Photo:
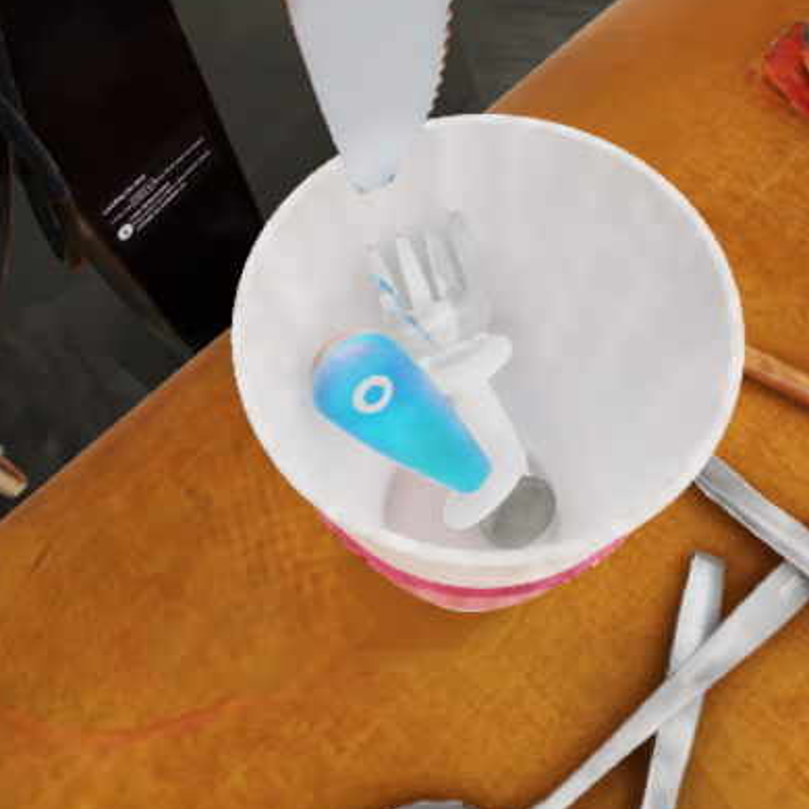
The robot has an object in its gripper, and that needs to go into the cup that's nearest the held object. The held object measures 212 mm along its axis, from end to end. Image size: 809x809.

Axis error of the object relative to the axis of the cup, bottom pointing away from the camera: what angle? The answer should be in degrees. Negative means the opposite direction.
+17
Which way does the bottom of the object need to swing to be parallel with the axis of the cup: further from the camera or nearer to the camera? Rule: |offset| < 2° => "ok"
Nearer
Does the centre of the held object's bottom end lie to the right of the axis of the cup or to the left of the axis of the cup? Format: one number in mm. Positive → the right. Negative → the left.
-15
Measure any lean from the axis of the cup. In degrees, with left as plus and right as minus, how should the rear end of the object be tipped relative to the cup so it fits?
+2°
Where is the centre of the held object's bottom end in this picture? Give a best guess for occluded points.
x=371, y=189
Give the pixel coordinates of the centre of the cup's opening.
x=482, y=306
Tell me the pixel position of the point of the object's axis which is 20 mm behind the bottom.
x=360, y=120
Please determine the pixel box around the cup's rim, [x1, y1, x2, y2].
[246, 123, 731, 551]
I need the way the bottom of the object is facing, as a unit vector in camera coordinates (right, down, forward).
[0.01, 0.17, 0.99]
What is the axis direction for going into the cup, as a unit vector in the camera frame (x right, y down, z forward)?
[0.07, 0.44, 0.89]
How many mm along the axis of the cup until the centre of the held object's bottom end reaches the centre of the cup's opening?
35 mm
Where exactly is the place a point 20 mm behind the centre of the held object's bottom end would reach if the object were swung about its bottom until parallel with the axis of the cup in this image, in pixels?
x=350, y=75
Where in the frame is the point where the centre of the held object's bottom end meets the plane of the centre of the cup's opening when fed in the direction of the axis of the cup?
x=395, y=312
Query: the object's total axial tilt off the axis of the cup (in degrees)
17
